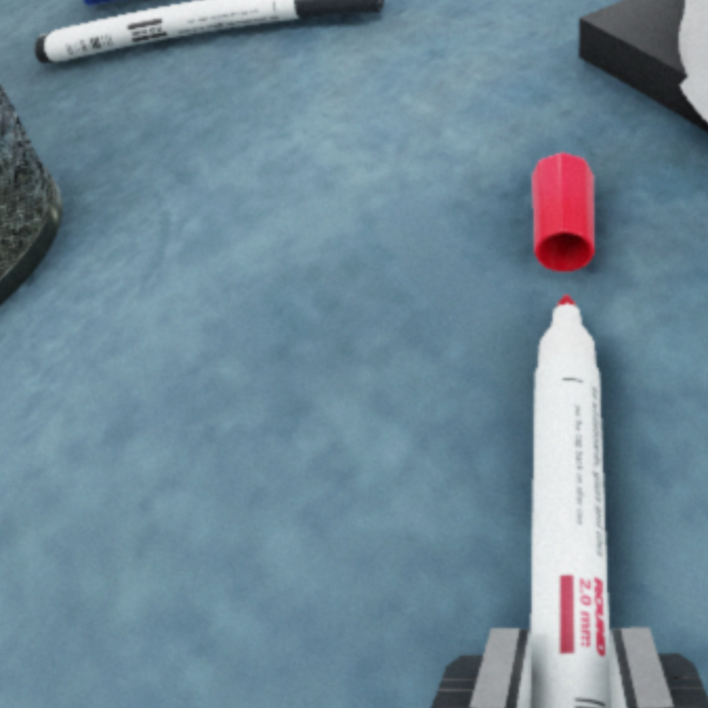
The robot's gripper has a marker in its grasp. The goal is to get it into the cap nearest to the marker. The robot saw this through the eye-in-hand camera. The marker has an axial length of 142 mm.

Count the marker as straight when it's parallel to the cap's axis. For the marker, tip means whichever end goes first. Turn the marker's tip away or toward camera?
toward
